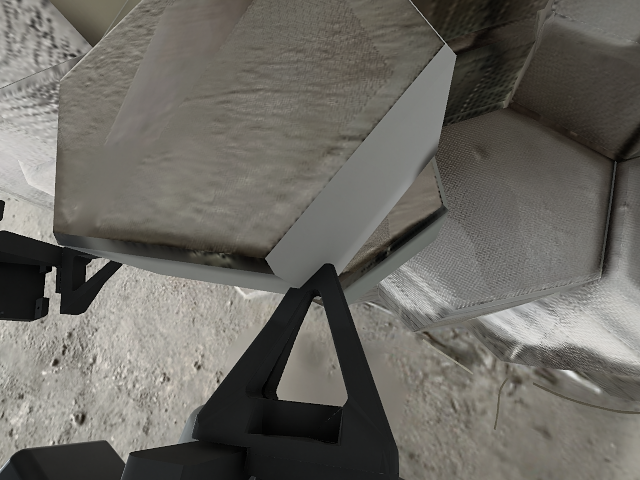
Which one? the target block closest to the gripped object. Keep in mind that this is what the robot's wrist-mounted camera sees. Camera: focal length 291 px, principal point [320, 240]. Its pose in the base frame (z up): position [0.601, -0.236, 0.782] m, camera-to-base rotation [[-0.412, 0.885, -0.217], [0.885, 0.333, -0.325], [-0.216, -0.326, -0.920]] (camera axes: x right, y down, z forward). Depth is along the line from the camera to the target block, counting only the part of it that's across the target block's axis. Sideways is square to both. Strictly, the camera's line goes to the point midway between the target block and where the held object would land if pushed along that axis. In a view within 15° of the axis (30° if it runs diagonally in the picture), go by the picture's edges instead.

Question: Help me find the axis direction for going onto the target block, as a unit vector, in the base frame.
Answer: [0.00, 0.00, -1.00]

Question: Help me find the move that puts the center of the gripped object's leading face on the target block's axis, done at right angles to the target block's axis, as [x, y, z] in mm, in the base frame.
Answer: [-15.4, 15.9, 0.0]

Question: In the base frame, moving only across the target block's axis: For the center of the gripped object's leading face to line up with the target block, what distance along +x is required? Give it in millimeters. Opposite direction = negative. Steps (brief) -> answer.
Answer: Move right ≈ 22.0 mm, along [-0.77, 0.64, 0.00]
Move farther from the camera ≈ -2.4 mm, along [-0.64, -0.77, 0.00]
x: 22.0 × -0.77 + -2.4 × -0.64 = -15.4 mm
So: -15.4

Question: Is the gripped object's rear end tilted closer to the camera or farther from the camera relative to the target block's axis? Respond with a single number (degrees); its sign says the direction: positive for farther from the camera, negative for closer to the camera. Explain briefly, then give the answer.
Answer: If it were straight, the gripped object would be seen about 42° from end-on
It's seen about 43° from end-on
Its rear end leans 43 - 42 = 1° farther from the camera, so its leading end points closer to the camera
So: 1

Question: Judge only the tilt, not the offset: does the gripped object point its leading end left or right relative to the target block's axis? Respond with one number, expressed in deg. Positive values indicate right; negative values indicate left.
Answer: 1

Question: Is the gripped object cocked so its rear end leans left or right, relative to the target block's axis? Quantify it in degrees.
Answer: 1° left

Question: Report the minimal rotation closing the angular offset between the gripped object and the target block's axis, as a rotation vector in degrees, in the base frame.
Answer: [-2, -1, 0]

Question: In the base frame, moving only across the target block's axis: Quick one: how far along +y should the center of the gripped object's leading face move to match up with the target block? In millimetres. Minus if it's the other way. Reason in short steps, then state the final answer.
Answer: Move right ≈ 22.0 mm, along [-0.77, 0.64, 0.00]
Move farther from the camera ≈ -2.4 mm, along [-0.64, -0.77, 0.00]
y: 22.0 × 0.64 + -2.4 × -0.77 = 15.9 mm
So: 15.9
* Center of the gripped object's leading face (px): [269, 153]
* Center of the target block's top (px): [308, 166]
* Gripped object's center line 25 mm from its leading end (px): [254, 130]
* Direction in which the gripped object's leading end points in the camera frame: [0.24, 0.33, 0.91]
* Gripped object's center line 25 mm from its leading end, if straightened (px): [255, 130]
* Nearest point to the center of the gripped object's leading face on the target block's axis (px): [297, 140]
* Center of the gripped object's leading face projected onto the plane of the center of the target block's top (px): [284, 177]
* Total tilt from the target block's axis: 2°
